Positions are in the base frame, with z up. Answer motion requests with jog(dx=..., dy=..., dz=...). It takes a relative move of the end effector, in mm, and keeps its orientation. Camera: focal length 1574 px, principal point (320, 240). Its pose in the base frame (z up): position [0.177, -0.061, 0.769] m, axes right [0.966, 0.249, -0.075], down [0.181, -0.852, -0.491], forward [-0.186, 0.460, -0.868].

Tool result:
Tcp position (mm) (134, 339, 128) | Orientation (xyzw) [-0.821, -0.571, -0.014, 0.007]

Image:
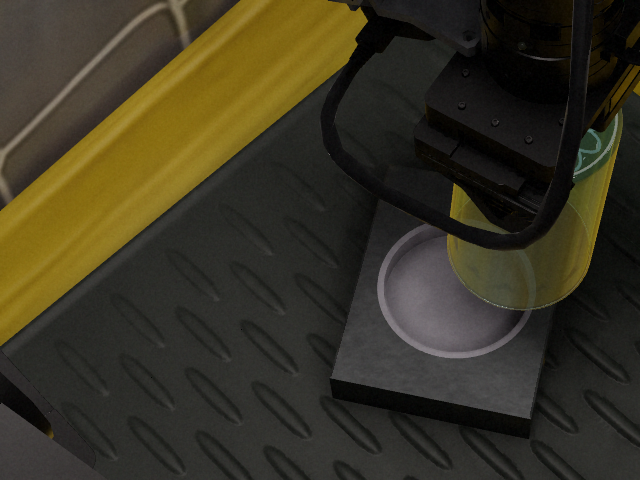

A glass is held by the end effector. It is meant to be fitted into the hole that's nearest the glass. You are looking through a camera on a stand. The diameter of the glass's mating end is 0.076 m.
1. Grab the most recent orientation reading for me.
[-0.821, -0.571, -0.014, 0.007]

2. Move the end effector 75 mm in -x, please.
jog(dx=-75, dy=0, dz=0)

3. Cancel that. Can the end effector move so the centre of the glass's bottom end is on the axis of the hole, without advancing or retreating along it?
jog(dx=-28, dy=-26, dz=0)
